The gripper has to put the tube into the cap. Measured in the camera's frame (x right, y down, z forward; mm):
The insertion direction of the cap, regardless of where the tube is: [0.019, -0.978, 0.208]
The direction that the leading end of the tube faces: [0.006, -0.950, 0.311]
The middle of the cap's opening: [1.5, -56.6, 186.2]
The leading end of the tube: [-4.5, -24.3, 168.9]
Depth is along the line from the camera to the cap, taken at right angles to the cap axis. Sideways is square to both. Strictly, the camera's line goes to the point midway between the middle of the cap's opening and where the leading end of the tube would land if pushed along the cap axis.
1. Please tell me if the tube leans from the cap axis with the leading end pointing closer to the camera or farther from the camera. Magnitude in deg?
6° farther
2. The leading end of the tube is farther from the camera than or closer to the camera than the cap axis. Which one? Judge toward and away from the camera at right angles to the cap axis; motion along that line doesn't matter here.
closer
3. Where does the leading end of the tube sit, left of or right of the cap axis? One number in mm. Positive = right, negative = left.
-5
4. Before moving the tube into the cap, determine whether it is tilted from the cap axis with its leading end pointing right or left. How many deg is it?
1° left
